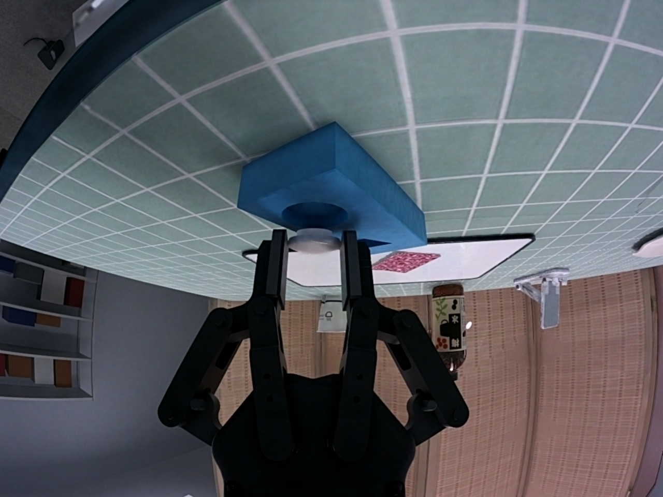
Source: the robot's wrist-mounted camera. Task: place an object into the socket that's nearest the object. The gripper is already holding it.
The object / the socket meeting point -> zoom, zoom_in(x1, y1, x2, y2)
zoom_in(240, 190, 360, 310)
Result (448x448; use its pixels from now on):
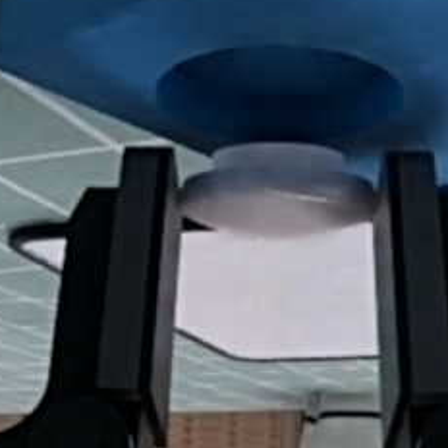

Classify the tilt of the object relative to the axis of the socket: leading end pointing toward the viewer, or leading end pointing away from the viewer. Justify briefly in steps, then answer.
If it were straight, the object would be seen about 71° from end-on
It's seen about 78° from end-on
Its tail end leans 78 - 71 = 7° away from the viewer, so its leading end points toward the viewer
Answer: Toward

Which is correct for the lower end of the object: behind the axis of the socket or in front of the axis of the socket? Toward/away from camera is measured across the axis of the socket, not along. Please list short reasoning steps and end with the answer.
Leading end at [278, 157], socket at [279, 98]
Gap along the axis ≈ 2.4 mm
Pushed straight in, it lands at [278, 142]
Its miss has a component of 43.4 px away from the viewer
Scale that way ≈ 2.62 px/mm
Offset = 43.4 / 2.62 = 16.6 mm
Answer: Behind

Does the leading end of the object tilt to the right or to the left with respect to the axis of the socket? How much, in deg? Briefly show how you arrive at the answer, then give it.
Leading end at [278, 157]
10 mm back along its center line: [277, 225]
If it were straight, that would be at [276, 223]
The difference has a component of 0.5 px to the right
At about 6.97 px/mm, that's 0.5 / 6.97 = 0.1 mm
Its tail end leans asin(0.1 / 10) = 1° that way, so its leading end points to the left
Answer: Left, 1°

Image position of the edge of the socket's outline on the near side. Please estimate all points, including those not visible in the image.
[280, 45]

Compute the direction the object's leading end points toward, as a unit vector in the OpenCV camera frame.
[0.00, -0.99, 0.15]

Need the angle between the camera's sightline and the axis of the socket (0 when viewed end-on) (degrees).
67°

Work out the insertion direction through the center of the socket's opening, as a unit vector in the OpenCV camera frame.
[0.00, -0.96, 0.28]

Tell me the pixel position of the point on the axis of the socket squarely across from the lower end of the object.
[279, 115]
